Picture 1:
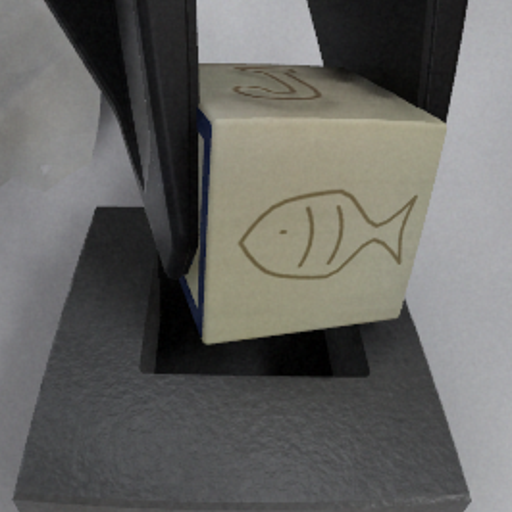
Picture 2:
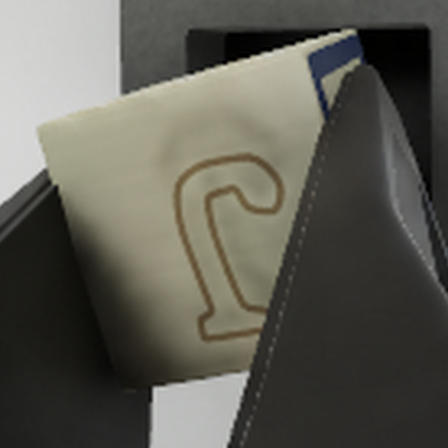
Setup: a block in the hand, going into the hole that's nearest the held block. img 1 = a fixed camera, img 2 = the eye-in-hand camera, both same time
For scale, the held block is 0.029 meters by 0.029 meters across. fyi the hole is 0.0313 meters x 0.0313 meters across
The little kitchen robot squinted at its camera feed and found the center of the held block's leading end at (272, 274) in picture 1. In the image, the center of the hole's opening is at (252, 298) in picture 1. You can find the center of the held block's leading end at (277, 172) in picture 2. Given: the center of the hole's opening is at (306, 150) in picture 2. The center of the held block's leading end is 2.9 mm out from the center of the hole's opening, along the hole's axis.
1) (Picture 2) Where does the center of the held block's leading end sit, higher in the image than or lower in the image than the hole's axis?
Lower
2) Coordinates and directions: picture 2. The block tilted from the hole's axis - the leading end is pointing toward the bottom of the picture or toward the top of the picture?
Up
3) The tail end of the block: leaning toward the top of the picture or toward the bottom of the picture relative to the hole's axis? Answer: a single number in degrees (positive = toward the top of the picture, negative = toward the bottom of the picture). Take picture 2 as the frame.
-5.4
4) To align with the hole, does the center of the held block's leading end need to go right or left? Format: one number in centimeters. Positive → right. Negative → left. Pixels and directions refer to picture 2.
0.3
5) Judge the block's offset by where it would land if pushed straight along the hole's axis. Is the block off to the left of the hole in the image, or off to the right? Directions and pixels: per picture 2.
It's off to the left.
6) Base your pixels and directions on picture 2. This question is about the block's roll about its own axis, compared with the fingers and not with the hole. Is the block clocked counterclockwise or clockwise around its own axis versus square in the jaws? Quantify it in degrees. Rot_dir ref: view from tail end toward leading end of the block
Counterclockwise, 2.1°
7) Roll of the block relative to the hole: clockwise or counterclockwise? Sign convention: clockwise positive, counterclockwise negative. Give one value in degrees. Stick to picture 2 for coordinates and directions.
-14.7
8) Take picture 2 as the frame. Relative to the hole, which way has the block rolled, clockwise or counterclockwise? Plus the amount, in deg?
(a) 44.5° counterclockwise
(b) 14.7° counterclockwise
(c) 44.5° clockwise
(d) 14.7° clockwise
b
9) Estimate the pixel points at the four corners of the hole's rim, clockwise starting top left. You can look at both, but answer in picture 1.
(157, 238), (336, 244), (371, 377), (138, 373)
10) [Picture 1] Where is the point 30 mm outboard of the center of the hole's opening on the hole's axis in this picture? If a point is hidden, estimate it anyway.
(269, 112)
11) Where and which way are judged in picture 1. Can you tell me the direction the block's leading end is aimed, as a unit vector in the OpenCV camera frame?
[-0.07, 0.79, 0.60]
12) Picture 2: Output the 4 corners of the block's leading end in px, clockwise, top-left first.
(139, 89), (356, 26), (422, 256), (206, 303)
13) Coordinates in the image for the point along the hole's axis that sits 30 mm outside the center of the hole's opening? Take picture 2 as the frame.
(243, 179)
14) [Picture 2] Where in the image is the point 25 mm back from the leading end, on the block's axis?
(217, 224)
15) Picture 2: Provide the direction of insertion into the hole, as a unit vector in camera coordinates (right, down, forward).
[0.19, -0.02, 0.98]
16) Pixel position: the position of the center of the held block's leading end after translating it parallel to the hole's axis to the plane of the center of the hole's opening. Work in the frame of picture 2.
(283, 169)
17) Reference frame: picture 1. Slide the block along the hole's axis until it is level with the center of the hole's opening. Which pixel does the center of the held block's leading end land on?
(271, 289)
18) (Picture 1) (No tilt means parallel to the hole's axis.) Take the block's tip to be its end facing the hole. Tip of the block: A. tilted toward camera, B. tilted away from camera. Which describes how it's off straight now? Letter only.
A
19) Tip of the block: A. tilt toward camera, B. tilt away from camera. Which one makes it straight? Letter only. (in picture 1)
B
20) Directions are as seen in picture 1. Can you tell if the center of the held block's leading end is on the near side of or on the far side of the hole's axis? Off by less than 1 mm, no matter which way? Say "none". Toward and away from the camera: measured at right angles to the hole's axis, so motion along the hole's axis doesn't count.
Far side
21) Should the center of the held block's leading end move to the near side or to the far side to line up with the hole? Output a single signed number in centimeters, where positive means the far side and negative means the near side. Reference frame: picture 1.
-0.3
